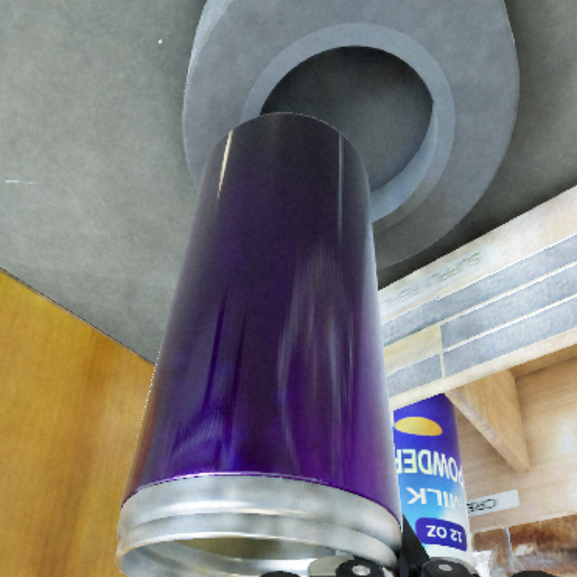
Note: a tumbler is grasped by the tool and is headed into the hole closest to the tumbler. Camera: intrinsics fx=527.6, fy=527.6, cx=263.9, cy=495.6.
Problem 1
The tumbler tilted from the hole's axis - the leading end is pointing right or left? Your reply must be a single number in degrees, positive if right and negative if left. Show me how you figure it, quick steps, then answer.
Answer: Leading end at [284, 195]
50 mm back along its center line: [277, 290]
If it were straight, that would be at [280, 288]
The difference has a component of 2.6 px left
At about 2.69 px/mm, that's 2.6 / 2.69 = 1.0 mm
Its tail end leans asin(1.0 / 50) = 1° that way, so its leading end points right
Answer: +1
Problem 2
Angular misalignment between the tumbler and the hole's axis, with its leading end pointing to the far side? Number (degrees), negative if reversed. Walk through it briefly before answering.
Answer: Leading end at [284, 195]
50 mm back along its center line: [277, 290]
If it were straight, that would be at [280, 288]
The difference has a component of 1.7 px to the far side
At about 2.05 px/mm, that's 1.7 / 2.05 = 0.8 mm
Its tail end leans asin(0.8 / 50) = 1° that way, so its leading end points to the near side
Answer: -1
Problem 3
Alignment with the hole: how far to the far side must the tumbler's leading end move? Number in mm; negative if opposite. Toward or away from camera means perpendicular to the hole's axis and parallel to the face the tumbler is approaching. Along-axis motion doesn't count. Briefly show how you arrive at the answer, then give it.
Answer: Leading end at [284, 195], hole at [343, 152]
Gap along the axis ≈ 19.7 mm
Pushed straight in, it lands at [286, 163]
Its miss has a component of 9.3 px to the far side
Scale that way ≈ 2.37 px/mm
Offset = 9.3 / 2.37 = 3.9 mm
Answer: -3.9
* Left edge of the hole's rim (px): [253, 155]
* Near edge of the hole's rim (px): [350, 45]
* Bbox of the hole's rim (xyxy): [253, 45, 437, 229]
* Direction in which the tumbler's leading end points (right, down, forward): [0.07, -0.92, 0.38]
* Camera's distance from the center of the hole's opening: 26.2 cm
